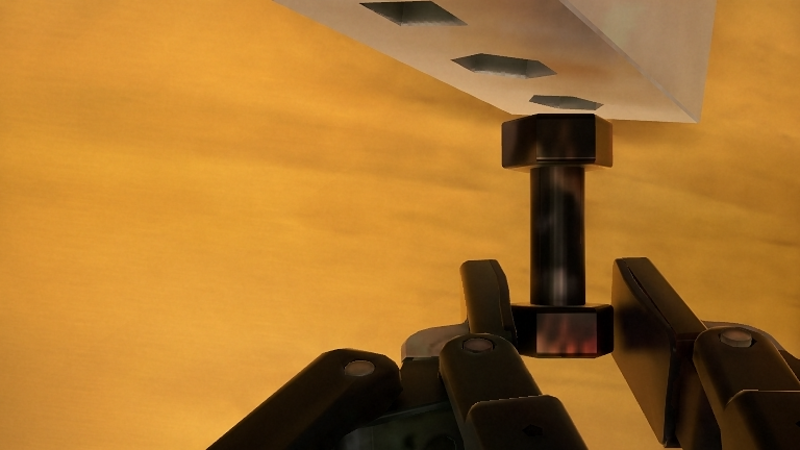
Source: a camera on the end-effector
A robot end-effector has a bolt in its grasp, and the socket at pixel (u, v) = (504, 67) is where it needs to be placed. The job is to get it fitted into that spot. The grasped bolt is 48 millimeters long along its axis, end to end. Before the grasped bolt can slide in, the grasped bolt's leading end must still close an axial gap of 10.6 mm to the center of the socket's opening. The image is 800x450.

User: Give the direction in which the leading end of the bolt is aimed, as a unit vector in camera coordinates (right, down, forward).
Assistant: [0.00, -1.00, 0.03]
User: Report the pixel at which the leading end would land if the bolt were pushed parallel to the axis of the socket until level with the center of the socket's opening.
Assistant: [563, 67]
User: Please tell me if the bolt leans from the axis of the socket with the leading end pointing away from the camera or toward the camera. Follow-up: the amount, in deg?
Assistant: Away, 1 deg
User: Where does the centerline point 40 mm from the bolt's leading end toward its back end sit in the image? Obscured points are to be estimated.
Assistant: [557, 312]
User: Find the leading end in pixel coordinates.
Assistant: [557, 118]
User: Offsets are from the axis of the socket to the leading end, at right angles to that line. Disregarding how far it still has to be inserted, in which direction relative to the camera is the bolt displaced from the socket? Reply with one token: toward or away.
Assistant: toward
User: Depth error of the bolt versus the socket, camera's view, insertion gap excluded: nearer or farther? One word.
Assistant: nearer
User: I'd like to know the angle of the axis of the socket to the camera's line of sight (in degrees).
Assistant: 78 deg
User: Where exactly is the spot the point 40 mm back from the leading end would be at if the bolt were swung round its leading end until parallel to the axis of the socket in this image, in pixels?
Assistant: [530, 310]
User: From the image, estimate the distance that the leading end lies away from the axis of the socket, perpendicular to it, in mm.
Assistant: 13.7 mm
